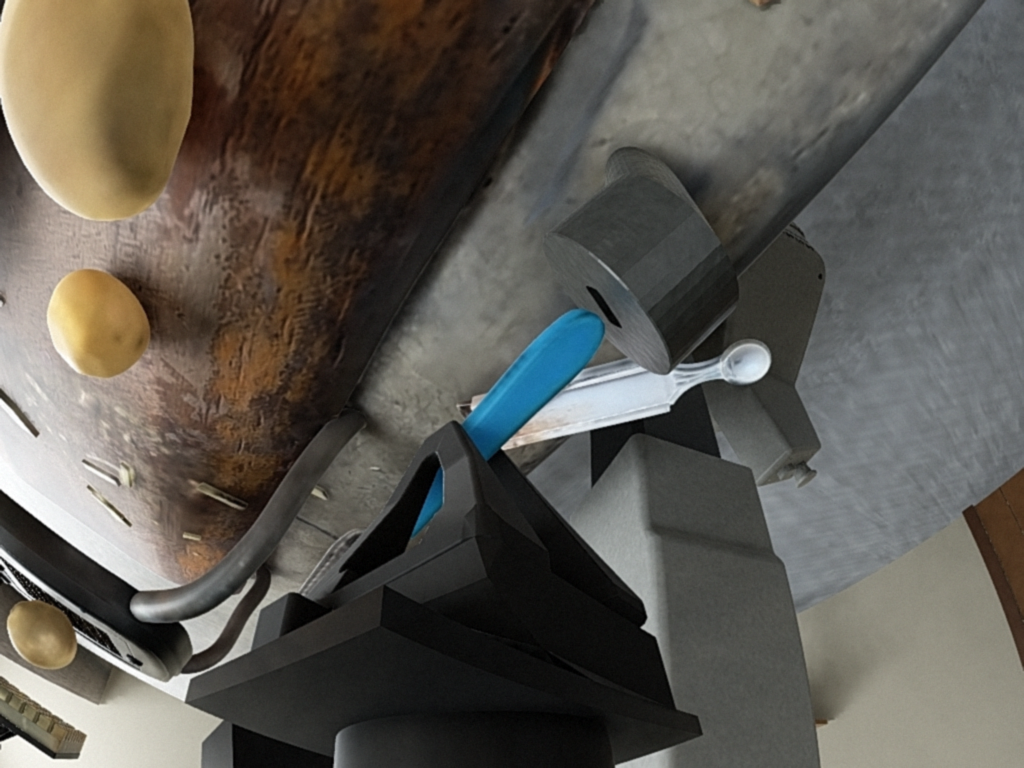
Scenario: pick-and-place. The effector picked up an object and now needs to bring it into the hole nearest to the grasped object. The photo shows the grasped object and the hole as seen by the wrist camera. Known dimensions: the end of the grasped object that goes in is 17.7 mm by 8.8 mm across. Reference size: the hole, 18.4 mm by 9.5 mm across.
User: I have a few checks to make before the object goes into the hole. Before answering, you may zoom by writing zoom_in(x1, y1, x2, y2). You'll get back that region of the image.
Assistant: zoom_in(450, 190, 700, 440)
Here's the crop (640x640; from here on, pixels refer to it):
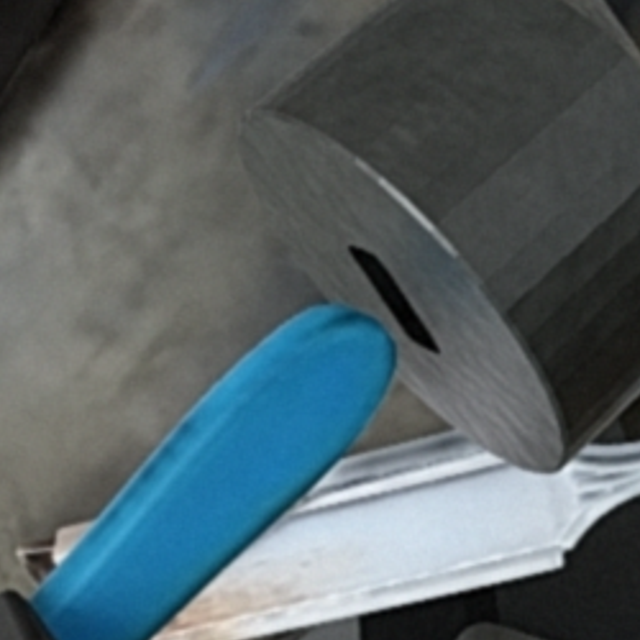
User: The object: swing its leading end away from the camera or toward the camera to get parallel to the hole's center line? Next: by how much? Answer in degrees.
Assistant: 0°
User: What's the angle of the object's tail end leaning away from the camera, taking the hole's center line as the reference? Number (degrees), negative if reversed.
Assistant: 0
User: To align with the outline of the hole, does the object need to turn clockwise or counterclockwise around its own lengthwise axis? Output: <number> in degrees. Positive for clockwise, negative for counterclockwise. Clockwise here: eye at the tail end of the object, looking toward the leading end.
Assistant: 1
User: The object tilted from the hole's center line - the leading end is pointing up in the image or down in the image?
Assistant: Up
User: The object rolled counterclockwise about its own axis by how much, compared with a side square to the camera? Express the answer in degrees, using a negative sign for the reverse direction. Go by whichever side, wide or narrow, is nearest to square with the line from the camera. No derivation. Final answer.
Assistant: -28
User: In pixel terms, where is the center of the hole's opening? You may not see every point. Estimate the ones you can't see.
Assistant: x=394, y=299
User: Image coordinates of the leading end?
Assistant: x=374, y=320
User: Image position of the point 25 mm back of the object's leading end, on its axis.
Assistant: x=244, y=458
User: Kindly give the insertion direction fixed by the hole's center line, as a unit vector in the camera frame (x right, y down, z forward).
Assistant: [0.75, -0.67, 0.02]
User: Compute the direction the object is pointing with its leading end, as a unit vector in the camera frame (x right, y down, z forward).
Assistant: [0.69, -0.73, 0.02]
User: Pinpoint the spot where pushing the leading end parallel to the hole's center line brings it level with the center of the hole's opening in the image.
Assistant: x=401, y=296
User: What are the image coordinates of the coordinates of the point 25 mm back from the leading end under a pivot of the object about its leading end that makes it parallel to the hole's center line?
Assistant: x=232, y=447
